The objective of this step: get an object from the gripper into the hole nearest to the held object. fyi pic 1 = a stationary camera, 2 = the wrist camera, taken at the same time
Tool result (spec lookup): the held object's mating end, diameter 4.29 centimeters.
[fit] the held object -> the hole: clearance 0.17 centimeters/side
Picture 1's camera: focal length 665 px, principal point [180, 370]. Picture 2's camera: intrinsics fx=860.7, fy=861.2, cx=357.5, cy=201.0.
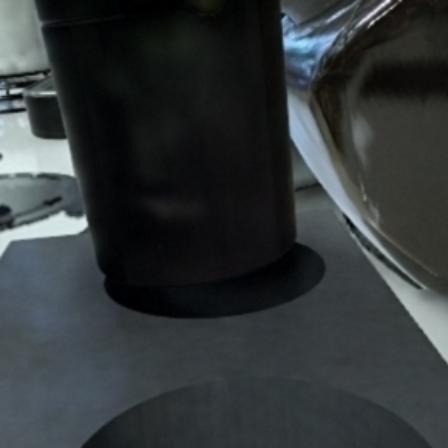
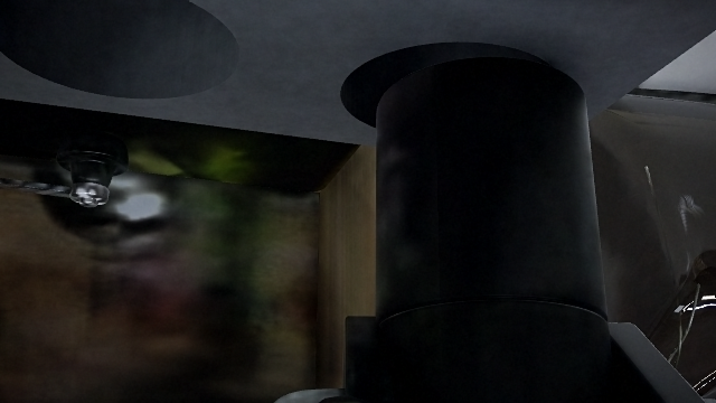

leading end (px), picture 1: [196, 246]
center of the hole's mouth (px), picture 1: [213, 270]
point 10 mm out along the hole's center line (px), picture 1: [209, 224]
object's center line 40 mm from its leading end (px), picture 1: [164, 40]
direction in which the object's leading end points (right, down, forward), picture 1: [0.16, 0.85, 0.51]
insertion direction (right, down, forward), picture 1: [0.10, 0.86, 0.50]
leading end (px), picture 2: [479, 110]
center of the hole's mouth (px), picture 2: [450, 96]
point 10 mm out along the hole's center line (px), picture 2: [451, 140]
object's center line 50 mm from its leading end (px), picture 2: [490, 348]
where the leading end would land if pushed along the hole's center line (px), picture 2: [478, 93]
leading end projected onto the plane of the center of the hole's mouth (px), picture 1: [197, 263]
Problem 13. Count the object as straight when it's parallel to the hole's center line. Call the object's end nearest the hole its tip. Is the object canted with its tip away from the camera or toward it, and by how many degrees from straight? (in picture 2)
Tip away from the camera, 4°
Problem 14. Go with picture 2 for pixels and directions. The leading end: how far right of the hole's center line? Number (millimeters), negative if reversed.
6.0
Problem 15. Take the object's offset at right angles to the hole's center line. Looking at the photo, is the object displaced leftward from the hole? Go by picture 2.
No
